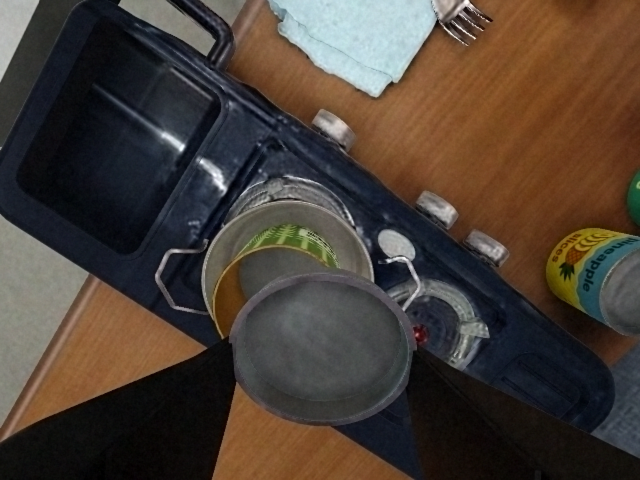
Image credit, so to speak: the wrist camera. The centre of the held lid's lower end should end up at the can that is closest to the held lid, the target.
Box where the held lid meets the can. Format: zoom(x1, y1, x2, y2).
zoom(140, 140, 480, 480)
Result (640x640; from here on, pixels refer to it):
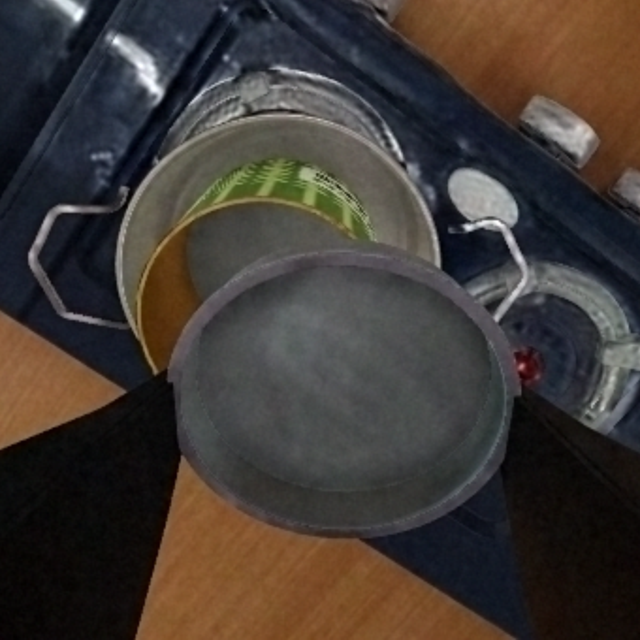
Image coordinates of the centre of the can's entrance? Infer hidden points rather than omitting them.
(263,320)
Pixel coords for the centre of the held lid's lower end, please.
(342,372)
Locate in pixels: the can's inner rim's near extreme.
(278,202)
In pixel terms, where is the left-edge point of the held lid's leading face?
(193,352)
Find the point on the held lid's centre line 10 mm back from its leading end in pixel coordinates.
(341,407)
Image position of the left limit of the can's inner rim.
(140,303)
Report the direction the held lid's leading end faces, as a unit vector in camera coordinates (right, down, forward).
[0.02, -0.36, 0.93]
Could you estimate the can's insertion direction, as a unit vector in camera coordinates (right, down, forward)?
[0.00, -0.22, 0.98]
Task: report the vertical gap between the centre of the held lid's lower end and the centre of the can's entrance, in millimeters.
30.3
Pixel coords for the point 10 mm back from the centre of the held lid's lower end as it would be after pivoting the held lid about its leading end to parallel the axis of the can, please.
(342,400)
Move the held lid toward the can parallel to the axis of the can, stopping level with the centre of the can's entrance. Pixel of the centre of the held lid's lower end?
(342,308)
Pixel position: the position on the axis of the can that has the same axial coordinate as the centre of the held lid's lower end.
(244,386)
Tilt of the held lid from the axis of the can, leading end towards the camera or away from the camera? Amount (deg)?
8° towards
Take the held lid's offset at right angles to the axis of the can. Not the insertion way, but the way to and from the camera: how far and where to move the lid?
6.0 mm farther from the camera
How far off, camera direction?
6.0 mm too close to the camera.
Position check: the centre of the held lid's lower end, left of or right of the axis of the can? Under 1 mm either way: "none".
Right
